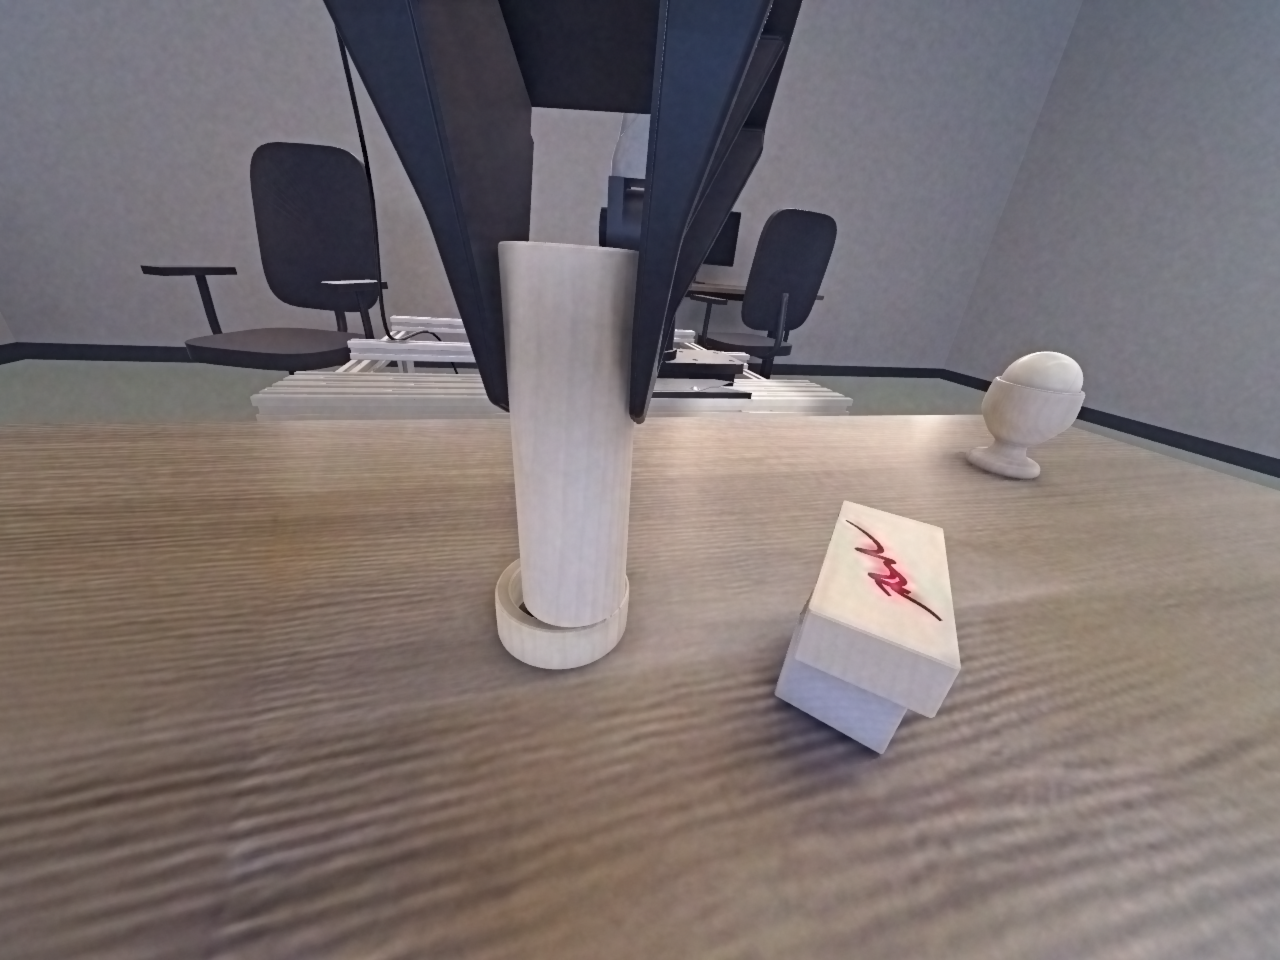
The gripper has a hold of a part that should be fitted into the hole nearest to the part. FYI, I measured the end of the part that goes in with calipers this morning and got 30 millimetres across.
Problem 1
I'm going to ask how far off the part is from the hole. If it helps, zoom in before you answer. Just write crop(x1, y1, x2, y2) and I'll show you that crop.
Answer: crop(240, 140, 950, 850)
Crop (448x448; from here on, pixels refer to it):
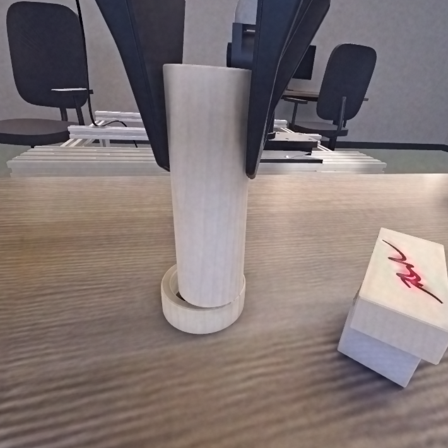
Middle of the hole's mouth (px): (204, 279)
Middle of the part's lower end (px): (211, 284)
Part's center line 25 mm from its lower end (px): (211, 239)
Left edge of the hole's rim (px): (170, 280)
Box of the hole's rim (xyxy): [170, 260, 237, 303]
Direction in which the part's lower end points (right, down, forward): [-0.06, 0.90, 0.43]
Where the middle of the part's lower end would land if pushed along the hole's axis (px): (211, 291)

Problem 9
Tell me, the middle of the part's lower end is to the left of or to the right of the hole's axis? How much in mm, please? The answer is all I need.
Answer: 3.3 mm right

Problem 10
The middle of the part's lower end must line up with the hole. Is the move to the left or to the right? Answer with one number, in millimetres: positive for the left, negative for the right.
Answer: 3.3

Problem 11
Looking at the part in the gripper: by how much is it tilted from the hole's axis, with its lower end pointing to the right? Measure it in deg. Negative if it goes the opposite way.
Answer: 1.0

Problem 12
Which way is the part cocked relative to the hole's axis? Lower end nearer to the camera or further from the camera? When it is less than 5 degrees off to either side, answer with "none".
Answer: none

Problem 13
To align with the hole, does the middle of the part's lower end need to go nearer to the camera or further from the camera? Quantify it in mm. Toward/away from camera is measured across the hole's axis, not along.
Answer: 8.9 mm further

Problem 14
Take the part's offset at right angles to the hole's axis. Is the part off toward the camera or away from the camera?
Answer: toward the camera
